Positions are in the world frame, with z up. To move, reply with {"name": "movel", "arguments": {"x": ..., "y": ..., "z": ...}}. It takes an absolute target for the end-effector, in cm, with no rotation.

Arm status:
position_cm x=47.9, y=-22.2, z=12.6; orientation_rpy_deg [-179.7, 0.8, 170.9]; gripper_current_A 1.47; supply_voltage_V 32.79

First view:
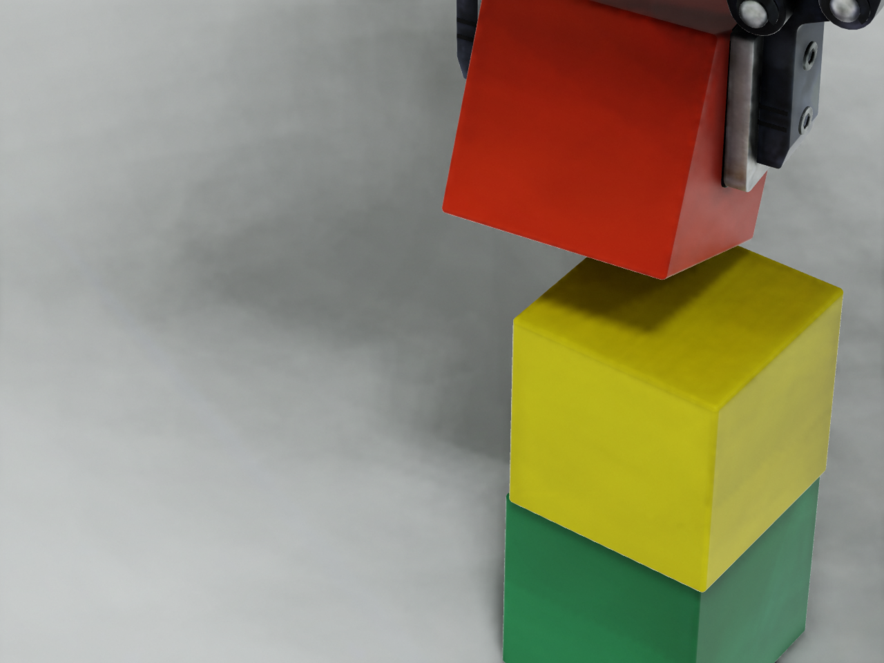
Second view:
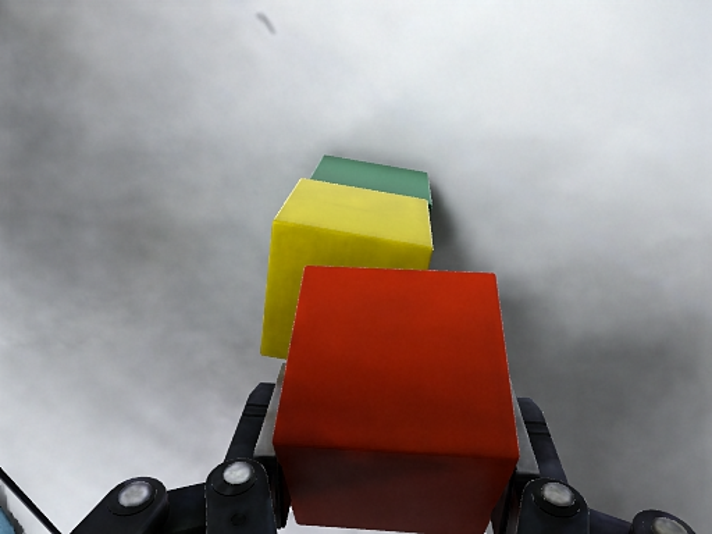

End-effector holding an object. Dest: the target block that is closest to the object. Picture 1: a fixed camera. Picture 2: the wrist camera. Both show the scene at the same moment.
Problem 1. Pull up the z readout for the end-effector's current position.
12.6

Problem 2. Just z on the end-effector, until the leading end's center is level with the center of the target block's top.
{"name": "movel", "arguments": {"x": 47.9, "y": -22.2, "z": 11.1}}

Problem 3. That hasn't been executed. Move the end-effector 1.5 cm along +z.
{"name": "movel", "arguments": {"x": 47.9, "y": -22.2, "z": 14.1}}
